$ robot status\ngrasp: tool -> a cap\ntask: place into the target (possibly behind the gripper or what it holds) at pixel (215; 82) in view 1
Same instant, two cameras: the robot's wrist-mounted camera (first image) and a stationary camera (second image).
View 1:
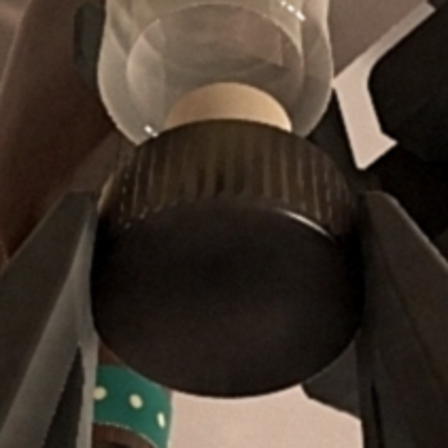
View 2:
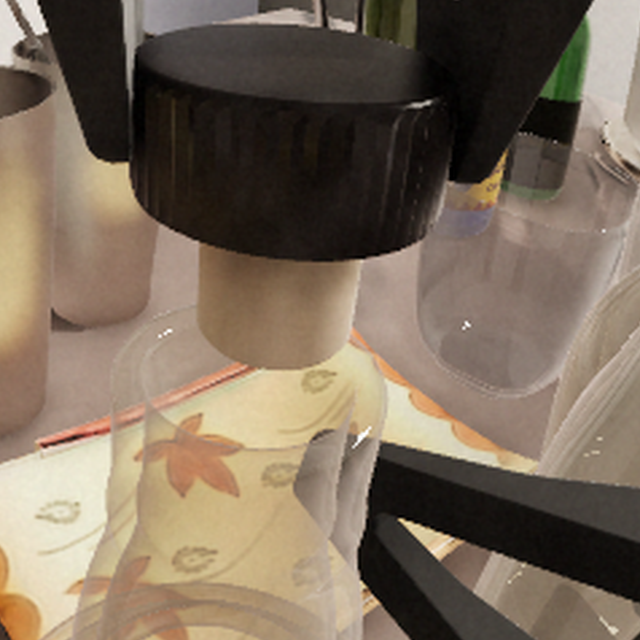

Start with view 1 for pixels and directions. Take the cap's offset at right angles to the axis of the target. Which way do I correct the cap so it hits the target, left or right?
left
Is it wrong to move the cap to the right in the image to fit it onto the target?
Yes
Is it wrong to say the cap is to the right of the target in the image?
No
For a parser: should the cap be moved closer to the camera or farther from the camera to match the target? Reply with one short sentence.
It should be moved closer to the camera.
